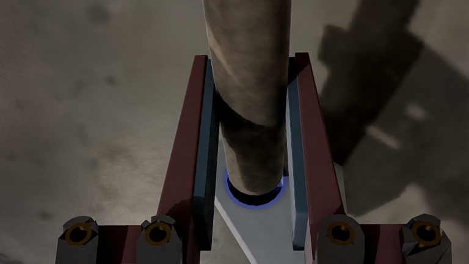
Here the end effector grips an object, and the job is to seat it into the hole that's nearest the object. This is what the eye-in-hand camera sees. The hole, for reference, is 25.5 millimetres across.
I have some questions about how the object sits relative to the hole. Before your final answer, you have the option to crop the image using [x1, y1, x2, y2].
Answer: [140, 30, 360, 250]
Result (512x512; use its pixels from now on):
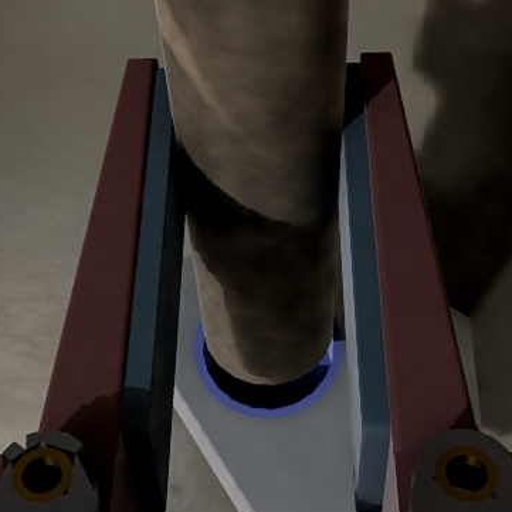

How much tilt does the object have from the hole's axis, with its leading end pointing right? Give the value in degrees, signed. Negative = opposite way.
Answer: -1

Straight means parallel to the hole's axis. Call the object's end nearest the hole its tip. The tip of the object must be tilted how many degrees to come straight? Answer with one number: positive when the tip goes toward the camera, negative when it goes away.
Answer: -6°

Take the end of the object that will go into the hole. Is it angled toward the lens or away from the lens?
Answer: Toward the lens

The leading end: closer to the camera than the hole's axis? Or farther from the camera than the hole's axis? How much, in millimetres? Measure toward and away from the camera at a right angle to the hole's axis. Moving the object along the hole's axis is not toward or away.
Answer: 2 mm closer

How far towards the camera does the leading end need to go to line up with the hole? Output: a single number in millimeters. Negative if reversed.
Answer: -2

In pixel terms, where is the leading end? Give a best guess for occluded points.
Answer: (268, 329)

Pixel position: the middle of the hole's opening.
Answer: (267, 346)

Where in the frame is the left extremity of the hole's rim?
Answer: (202, 352)

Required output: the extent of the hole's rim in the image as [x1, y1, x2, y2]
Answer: [203, 286, 332, 408]

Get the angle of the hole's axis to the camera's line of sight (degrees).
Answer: 20

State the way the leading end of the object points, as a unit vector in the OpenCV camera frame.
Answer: [0.06, 0.52, 0.85]

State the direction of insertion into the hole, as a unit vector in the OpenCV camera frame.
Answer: [0.08, 0.43, 0.90]

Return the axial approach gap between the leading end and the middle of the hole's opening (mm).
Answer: 13

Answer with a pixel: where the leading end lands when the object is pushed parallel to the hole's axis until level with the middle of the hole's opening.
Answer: (271, 354)
